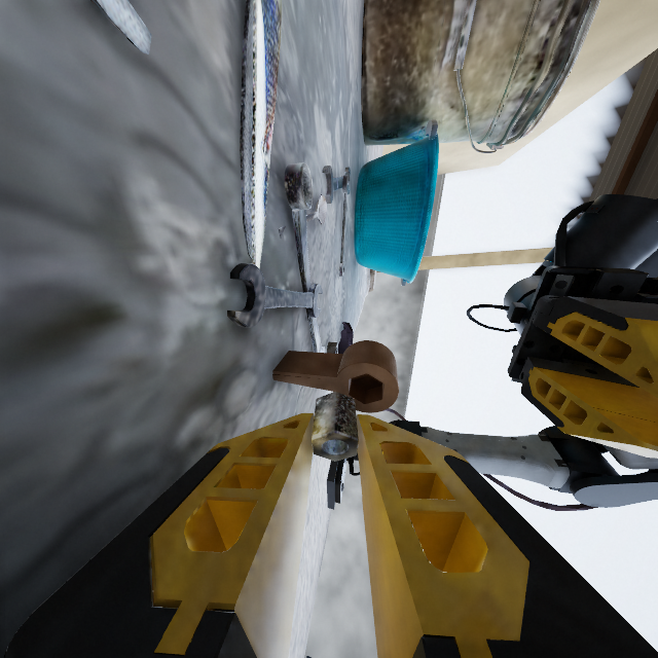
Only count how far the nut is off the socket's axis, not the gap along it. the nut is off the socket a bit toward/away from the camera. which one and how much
toward, 2.5 mm
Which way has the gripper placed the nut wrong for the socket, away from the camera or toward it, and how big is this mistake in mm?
Toward the camera, 2.5 mm.
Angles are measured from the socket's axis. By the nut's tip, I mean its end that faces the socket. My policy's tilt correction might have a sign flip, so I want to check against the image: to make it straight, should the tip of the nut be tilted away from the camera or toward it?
The tip should be tilted away from the camera.
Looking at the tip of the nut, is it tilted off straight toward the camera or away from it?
Toward
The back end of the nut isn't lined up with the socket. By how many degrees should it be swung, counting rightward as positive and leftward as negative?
-11°
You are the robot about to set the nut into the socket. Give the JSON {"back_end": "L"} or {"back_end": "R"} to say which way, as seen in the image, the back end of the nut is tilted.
{"back_end": "R"}
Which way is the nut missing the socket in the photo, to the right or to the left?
It's missing it to the left.
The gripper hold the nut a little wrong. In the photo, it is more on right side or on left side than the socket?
Left side
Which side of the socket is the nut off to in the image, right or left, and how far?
Left, 13.1 mm
